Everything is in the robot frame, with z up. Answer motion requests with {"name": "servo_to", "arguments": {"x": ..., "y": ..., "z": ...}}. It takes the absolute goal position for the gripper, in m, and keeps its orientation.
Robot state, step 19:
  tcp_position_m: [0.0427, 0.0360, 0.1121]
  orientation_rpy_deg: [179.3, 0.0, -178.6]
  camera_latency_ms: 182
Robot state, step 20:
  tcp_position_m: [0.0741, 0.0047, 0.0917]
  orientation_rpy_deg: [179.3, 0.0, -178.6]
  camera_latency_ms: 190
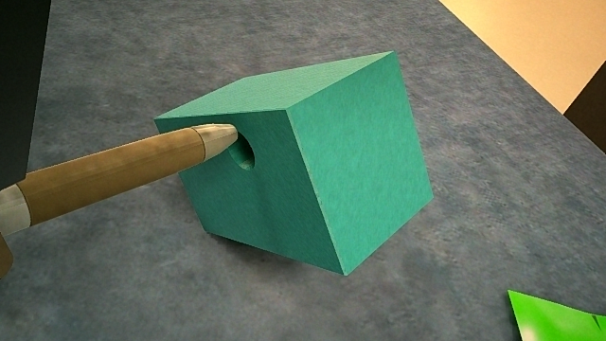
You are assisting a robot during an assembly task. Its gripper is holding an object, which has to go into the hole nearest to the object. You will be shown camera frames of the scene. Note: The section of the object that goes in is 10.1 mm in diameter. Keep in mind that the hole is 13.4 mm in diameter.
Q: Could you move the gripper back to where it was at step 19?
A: {"name": "servo_to", "arguments": {"x": 0.0427, "y": 0.0360, "z": 0.1121}}
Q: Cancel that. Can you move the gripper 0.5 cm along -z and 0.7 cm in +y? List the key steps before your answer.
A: Now at [0.0741, 0.0047, 0.0917]
Move by [0.0000, 0.0070, -0.0050]
x: 0.0741 + 0.0000 = 0.0741
y: 0.0047 + 0.0070 = 0.0117
z: 0.0917 - 0.0050 = 0.0867
=> {"name": "servo_to", "arguments": {"x": 0.0741, "y": 0.0117, "z": 0.0867}}
